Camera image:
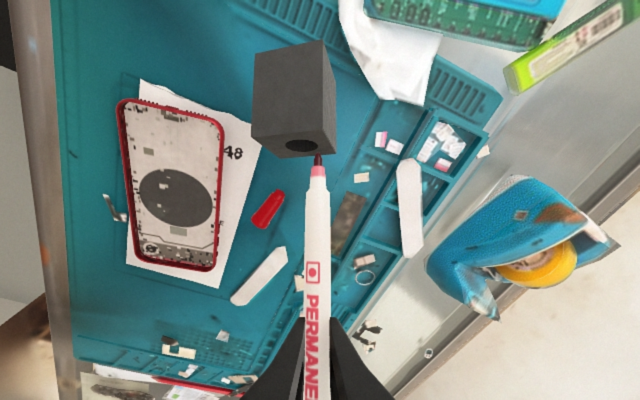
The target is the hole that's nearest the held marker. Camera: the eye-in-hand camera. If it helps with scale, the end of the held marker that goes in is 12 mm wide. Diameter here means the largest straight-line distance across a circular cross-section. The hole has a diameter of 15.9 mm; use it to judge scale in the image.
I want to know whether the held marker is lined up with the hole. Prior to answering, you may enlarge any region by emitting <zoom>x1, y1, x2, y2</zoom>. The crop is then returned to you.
<zoom>260, 120, 360, 220</zoom>
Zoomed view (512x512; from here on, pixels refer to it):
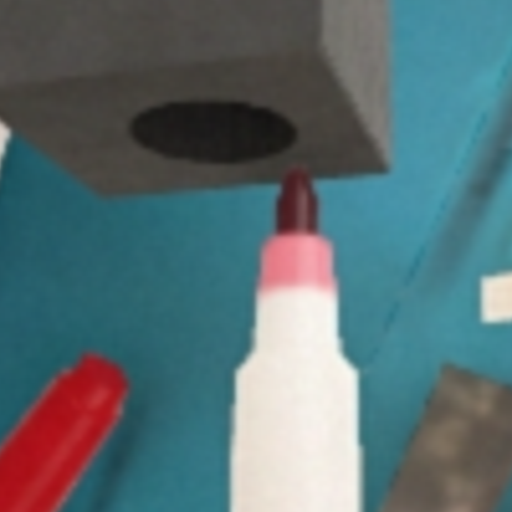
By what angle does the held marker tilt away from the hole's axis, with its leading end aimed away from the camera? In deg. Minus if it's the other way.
+4
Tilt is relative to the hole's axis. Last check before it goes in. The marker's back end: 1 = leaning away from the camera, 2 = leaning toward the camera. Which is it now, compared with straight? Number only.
2
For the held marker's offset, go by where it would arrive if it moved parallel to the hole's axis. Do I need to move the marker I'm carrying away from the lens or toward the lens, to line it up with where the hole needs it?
I need to move it toward the lens.
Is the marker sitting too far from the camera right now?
Yes
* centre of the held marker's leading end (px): (297, 166)
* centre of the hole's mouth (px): (213, 133)
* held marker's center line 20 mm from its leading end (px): (296, 358)
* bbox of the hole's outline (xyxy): [128, 99, 297, 163]
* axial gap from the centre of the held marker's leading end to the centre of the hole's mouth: 1 mm
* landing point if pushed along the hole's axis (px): (297, 158)
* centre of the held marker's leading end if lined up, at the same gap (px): (213, 141)
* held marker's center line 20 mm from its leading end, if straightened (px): (296, 361)
